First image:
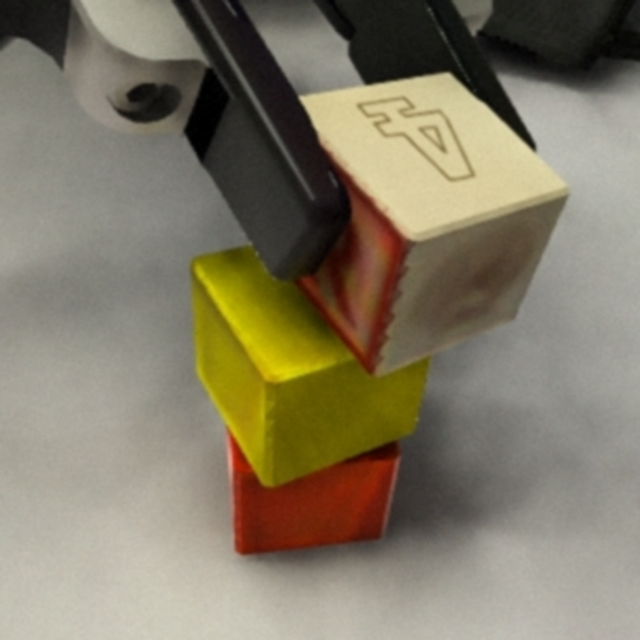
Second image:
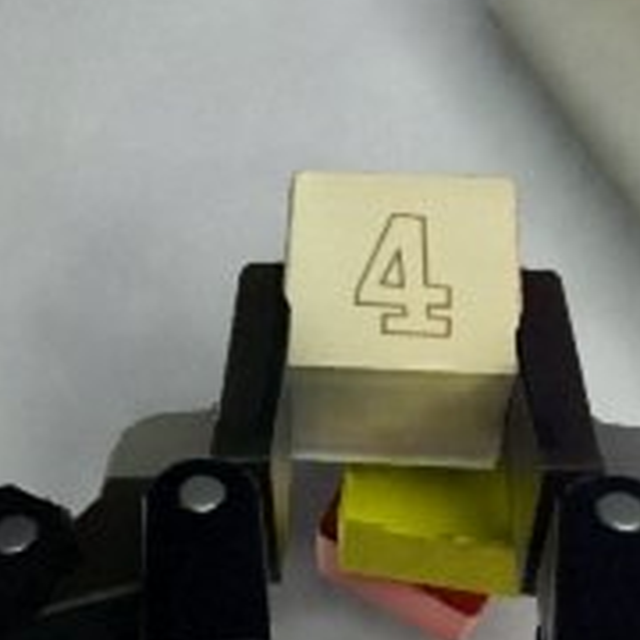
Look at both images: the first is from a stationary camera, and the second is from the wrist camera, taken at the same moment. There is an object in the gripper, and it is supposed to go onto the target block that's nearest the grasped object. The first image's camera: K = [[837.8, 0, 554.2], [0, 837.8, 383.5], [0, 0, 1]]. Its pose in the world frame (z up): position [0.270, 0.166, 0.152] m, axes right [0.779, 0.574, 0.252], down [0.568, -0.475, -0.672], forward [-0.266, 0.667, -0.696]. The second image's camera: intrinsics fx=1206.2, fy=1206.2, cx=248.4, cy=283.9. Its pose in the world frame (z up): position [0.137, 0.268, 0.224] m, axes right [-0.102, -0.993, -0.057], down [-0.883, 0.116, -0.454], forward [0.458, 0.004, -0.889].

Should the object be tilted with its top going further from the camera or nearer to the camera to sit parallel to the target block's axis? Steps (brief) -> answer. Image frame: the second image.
If it were straight, the object would be seen about 23° from end-on
It's seen about 29° from end-on
Its top leans 29 - 23 = 6° further from the camera, so its leading end points nearer to the camera
Answer: Nearer
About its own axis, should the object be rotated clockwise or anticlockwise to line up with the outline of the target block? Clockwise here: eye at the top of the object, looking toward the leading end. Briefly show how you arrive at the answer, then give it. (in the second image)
Across its leading end, its midline runs from [292, 369] to [495, 376]
Matched to the target block, that would run from [293, 359] to [495, 386]
So it's rolled about 6° anticlockwise
Answer: Clockwise
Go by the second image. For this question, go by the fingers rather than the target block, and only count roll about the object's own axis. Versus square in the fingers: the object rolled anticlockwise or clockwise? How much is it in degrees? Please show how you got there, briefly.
Across its leading end, its midline runs from [292, 369] to [495, 376]
Square in the fingers, that would run from [291, 369] to [495, 375]
So it's rolled about 0°
Answer: 0°
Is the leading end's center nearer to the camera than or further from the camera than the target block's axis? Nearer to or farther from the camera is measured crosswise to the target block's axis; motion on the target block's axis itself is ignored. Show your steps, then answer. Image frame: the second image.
The second image: leading end at [393, 372], target block at [456, 437]
The first image: leading end at [395, 287], target block at [316, 291]
Let g be the gap along the axis, d the offset away from the second image's camera, and s the offset to the right in the second image
s ≈ -10.6 mm
In the second image it looks 6.4 mm out along the axis: 0.35 g + 0.93 d + 0.08 s = 6.4
In the first image it looks 2.0 mm out along the axis: 0.75 g - 0.6 d - 0.28 s = 2.0
Solving: g = 3.8 mm, d = 6.4 mm
Answer: Further
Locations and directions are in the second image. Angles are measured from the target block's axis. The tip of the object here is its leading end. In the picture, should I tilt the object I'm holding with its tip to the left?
Yes
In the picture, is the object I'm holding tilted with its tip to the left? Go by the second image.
No
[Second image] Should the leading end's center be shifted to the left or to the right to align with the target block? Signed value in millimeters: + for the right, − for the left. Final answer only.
+10.6
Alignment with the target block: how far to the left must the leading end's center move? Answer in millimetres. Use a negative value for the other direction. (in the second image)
-10.6
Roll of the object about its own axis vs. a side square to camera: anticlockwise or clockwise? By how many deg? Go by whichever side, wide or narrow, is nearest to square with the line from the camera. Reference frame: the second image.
Anticlockwise, 3°
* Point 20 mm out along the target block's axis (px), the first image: [324, 189]
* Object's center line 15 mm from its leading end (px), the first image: [414, 217]
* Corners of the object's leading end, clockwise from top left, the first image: [264, 251], [413, 208], [517, 320], [373, 383]
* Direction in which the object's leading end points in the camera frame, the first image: [-0.33, 0.61, 0.72]
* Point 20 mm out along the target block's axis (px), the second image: [470, 384]
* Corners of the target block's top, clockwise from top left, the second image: [366, 327], [569, 355], [555, 558], [336, 522]
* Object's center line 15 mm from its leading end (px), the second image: [397, 319]
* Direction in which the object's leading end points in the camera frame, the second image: [0.06, 0.54, 0.84]
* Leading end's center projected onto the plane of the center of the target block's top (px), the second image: [391, 382]
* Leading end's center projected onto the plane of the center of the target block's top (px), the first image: [392, 303]
